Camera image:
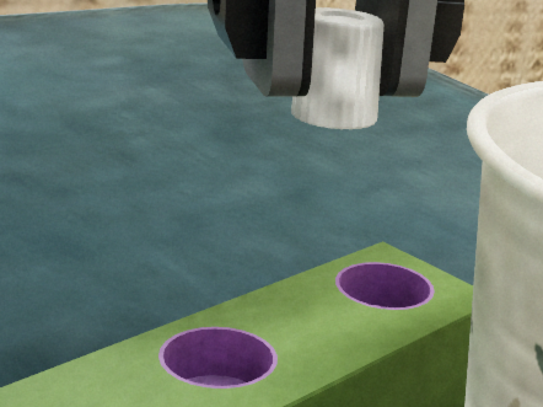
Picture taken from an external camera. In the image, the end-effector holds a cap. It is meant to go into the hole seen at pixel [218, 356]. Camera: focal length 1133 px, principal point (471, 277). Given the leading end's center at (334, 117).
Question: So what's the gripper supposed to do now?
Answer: Tilt the cap's top 4 deg toward the camera, pivoting on its leading end. Shift the cap 16.9 mm left and 5.8 mm toward the camera. Then push it straight in.
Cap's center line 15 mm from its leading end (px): (341, 32)
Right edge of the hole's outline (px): (273, 360)
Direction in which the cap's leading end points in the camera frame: [-0.13, 0.91, 0.39]
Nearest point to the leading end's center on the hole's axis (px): (234, 118)
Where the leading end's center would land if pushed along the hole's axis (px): (309, 347)
